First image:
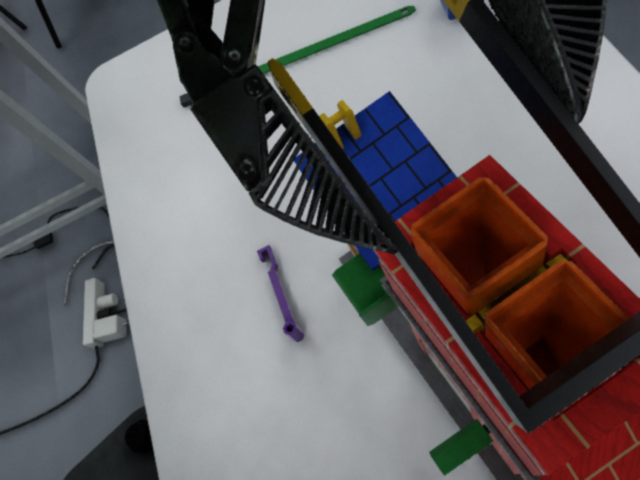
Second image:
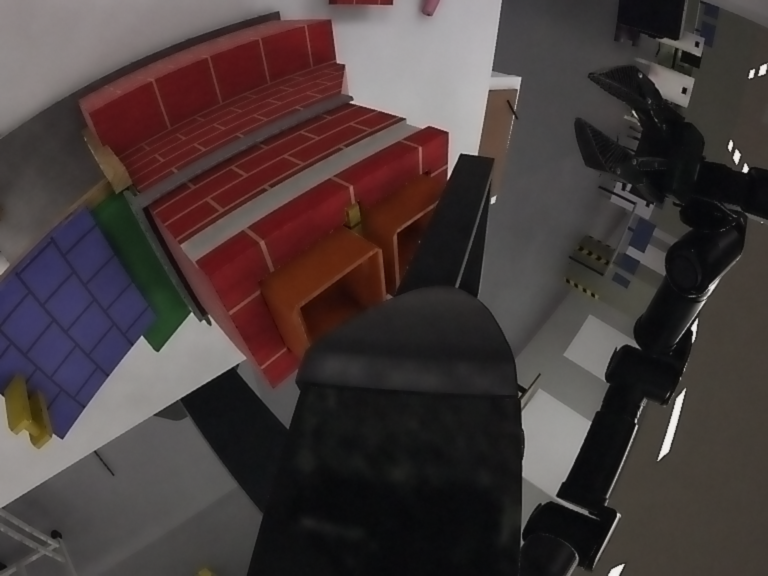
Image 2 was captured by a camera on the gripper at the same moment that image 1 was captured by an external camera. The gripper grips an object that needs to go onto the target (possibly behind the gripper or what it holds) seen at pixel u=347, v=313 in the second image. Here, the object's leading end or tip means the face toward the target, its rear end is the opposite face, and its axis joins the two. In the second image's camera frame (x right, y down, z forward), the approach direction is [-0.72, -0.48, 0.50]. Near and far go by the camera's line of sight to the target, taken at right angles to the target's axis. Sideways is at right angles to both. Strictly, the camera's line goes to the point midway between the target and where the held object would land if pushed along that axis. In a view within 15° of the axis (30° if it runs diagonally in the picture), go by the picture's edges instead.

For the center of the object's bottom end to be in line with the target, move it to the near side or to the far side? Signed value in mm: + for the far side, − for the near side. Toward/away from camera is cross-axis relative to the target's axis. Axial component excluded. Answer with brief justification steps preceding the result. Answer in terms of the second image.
The second image: leading end at (402, 369), target at (347, 313)
The first image: leading end at (471, 185), target at (476, 234)
Let g be the gap along the axis, d the offset away from the second image's camera, and s the offset downward in the second image
s ≈ 3.6 mm
In the second image it looks 25.6 mm out along the axis: 0.84 g + 0.54 d - 0.01 s = 25.6
In the first image it looks 18.2 mm out along the axis: 0.41 g - 0.79 d + 0.46 s = 18.2
Solving: g = 33.0 mm, d = -3.8 mm
=> 3.8
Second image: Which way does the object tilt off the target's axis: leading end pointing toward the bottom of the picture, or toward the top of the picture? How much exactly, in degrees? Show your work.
Leading end at (402, 369)
10 mm back along its center line: (432, 377)
If it were straight, that would be at (426, 387)
The difference has a component of 11.6 px toward the top of the picture
At about 3.12 px/mm, that's 11.6 / 3.12 = 3.7 mm
Its rear end leans asin(3.7 / 10) = 22° that way, so its leading end points toward the bottom of the picture
=> 22° down
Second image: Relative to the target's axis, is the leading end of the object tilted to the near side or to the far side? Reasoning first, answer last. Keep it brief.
If it were straight, the object would be seen about 69° from end-on
It's seen about 78° from end-on
Its rear end leans 78 - 69 = 9° to the far side, so its leading end points to the near side
=> Near side
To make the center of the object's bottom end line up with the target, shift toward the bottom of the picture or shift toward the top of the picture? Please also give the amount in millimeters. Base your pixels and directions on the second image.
3.6 mm up
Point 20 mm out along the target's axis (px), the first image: (475, 213)
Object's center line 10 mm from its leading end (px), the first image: (478, 179)
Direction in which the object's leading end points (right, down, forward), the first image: [0.04, 0.09, 0.99]
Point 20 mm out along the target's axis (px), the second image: (385, 343)
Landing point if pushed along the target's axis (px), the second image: (336, 317)
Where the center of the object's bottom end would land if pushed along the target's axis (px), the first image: (473, 222)
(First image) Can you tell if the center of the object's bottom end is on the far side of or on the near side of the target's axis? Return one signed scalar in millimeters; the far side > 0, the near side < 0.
5.3
